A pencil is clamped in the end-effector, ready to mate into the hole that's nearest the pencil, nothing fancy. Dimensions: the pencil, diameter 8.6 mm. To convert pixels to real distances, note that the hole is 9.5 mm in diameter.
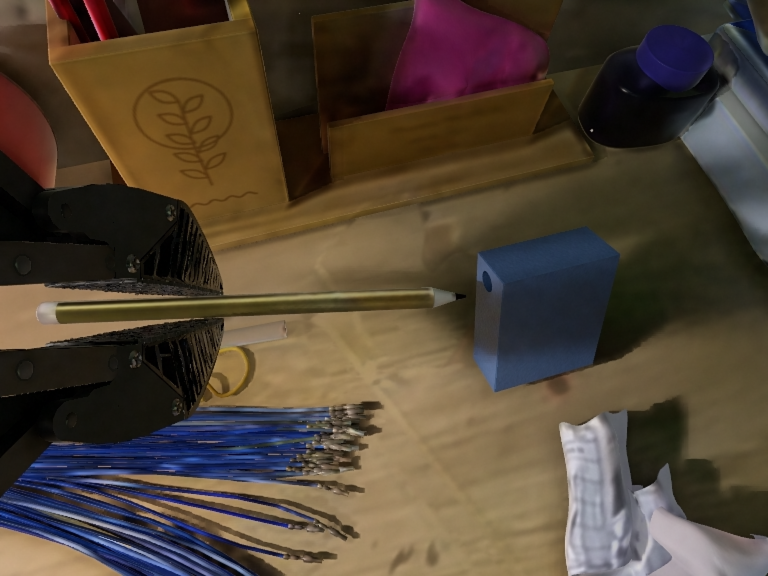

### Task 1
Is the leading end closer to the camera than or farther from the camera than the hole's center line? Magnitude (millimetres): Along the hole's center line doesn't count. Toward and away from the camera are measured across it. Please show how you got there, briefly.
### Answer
Leading end at [466, 296], hole at [487, 281]
Gap along the axis ≈ 12.0 mm
Pushed straight in, it lands at [493, 289]
Its miss has a component of 3.9 px closer to the camera
Scale that way ≈ 0.9 px/mm
Offset = 3.9 / 0.9 = 4.3 mm
So: Closer, 4.3 mm
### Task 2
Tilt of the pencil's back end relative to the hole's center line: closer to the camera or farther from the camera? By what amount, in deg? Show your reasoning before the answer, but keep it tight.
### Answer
If it were straight, the pencil would be seen about 71° from end-on
It's seen about 74° from end-on
Its back end leans 74 - 71 = 3° farther from the camera, so its leading end points closer to the camera
So: Farther, 3 degrees
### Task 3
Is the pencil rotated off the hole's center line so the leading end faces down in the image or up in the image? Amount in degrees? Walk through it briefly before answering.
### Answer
Leading end at [466, 296]
50 mm back along its center line: [344, 301]
If it were straight, that would be at [348, 326]
The difference has a component of 25.5 px up in the image
At about 2.52 px/mm, that's 25.5 / 2.52 = 10.1 mm
Its back end leans asin(10.1 / 50) = 12° that way, so its leading end points down in the image
So: Down, 12 degrees
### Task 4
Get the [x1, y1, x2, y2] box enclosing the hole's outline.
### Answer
[482, 270, 492, 292]
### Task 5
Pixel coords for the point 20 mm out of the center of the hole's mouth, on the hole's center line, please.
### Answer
[443, 292]
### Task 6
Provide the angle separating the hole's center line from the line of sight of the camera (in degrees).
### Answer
69 degrees
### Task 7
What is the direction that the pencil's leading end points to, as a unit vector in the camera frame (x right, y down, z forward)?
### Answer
[0.99, -0.04, 0.11]
